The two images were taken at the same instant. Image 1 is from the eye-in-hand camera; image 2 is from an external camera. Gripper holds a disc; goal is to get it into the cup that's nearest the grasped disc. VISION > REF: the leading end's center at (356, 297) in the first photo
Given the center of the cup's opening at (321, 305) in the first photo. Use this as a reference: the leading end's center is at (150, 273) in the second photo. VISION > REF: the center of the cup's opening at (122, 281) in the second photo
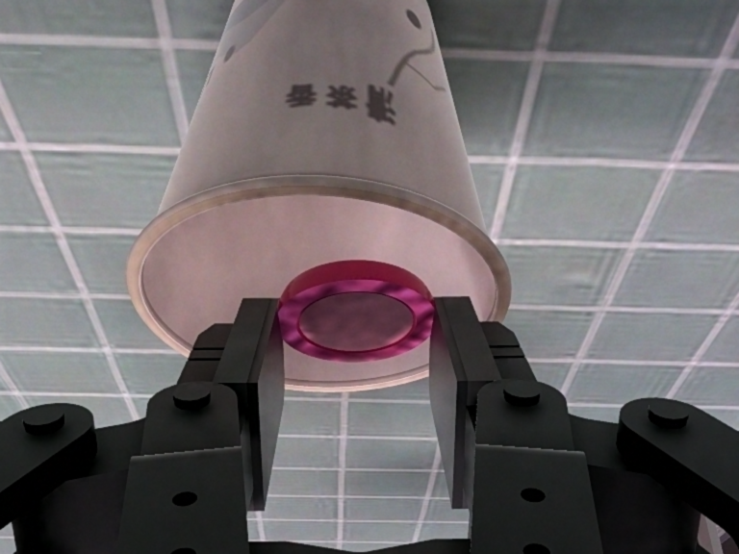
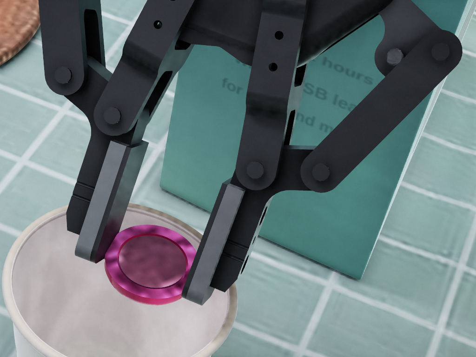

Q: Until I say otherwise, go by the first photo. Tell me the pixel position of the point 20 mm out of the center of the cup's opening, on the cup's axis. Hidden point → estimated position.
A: (317, 397)

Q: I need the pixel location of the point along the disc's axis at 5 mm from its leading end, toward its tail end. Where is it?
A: (356, 320)

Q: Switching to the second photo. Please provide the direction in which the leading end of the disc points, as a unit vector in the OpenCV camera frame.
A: [-0.18, 0.70, 0.69]

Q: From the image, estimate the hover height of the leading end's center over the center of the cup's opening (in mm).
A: 1.8 mm

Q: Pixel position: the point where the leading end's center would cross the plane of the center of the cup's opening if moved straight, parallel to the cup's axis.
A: (149, 277)

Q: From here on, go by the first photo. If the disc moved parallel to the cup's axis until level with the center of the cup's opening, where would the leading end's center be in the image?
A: (356, 289)

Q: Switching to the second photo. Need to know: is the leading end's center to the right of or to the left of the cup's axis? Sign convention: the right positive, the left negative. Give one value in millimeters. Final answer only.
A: +8.1

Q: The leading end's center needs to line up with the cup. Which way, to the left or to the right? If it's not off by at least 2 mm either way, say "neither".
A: Left

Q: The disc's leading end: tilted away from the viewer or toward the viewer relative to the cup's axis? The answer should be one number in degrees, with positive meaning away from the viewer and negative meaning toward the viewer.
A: +1

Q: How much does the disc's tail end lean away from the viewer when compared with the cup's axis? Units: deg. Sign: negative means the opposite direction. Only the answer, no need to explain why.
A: -1

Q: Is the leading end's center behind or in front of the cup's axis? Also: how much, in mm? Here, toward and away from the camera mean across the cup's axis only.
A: Behind, 3.6 mm

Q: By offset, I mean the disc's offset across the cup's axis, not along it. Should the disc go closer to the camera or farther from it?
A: Closer

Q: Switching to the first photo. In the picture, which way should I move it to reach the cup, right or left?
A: left

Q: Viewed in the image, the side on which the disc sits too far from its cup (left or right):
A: Right
